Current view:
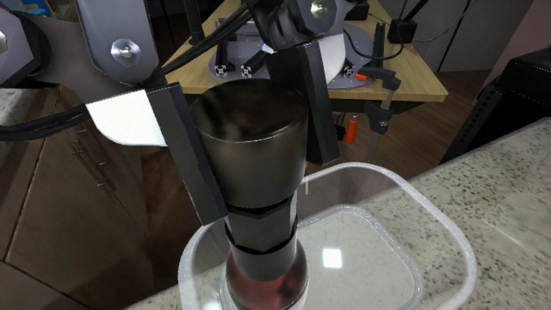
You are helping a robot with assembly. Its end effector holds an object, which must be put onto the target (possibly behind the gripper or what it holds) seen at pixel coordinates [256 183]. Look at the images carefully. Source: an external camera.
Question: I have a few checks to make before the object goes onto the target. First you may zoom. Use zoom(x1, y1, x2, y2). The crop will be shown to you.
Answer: zoom(110, 70, 300, 260)
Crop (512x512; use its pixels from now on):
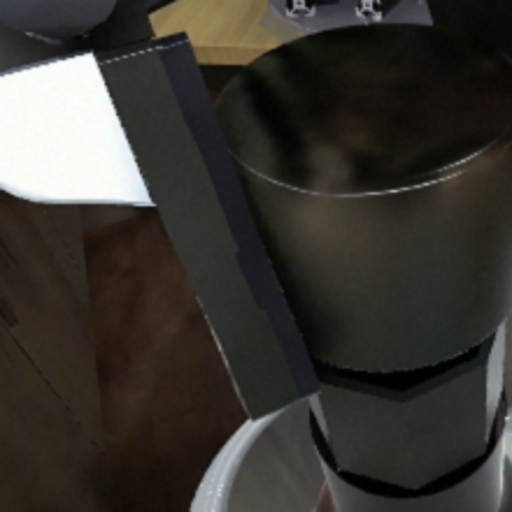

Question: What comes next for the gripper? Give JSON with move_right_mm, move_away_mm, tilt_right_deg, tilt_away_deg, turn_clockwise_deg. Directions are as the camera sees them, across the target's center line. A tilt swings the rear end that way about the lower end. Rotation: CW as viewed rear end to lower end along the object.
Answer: {"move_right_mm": -0.3, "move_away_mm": -3.3, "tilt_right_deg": 1, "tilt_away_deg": -1, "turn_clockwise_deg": 0}

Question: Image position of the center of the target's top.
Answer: [396, 306]

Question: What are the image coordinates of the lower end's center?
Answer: [394, 263]

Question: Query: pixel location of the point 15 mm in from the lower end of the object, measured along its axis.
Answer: [381, 171]

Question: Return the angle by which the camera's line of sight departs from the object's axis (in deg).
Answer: 45

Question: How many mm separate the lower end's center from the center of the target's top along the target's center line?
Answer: 4.5 mm

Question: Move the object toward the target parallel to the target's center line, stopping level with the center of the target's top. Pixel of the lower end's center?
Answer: [396, 287]

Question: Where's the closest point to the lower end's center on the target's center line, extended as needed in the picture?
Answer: [393, 283]
